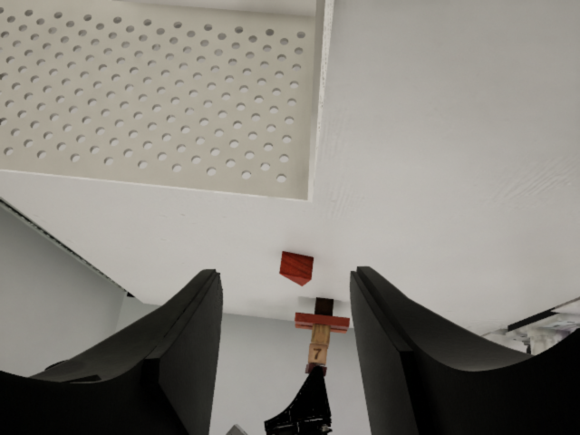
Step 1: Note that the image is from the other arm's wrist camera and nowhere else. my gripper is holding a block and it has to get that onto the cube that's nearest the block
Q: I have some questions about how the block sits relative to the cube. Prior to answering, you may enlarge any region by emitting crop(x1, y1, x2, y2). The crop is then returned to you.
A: crop(260, 330, 360, 430)
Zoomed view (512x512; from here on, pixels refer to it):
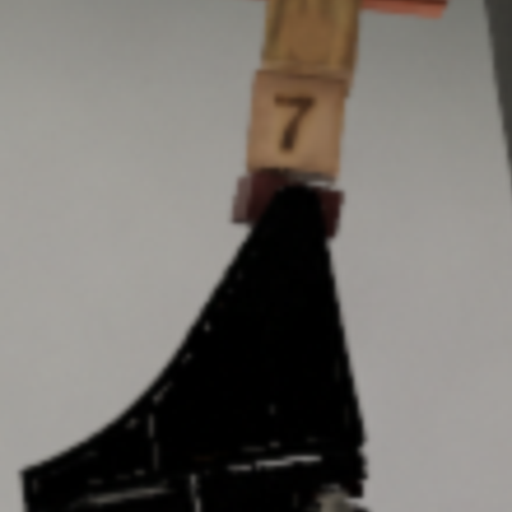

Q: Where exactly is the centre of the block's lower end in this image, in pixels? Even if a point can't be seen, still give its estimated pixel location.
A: [290, 183]

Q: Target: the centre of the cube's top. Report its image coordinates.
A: [291, 175]

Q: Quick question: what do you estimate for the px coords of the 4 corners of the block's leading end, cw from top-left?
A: [238, 175], [254, 170], [344, 191], [325, 195]

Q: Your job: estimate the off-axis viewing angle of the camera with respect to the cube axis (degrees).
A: 85°

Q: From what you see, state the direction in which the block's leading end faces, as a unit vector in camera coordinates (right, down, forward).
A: [0.20, -0.91, 0.36]

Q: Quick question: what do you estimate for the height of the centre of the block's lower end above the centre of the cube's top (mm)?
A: 2 mm

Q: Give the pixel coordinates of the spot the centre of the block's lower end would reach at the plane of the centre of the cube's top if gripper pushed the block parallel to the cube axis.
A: [291, 175]

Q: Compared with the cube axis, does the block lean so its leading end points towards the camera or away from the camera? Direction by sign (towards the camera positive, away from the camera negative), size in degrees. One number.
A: 0

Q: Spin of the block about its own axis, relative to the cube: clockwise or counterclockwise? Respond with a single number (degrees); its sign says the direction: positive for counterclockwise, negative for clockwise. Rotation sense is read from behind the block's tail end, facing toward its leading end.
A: -11

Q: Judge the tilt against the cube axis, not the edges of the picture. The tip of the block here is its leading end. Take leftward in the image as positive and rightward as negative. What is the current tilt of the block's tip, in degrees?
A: -5°

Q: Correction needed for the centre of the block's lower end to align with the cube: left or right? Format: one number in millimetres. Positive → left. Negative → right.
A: 0
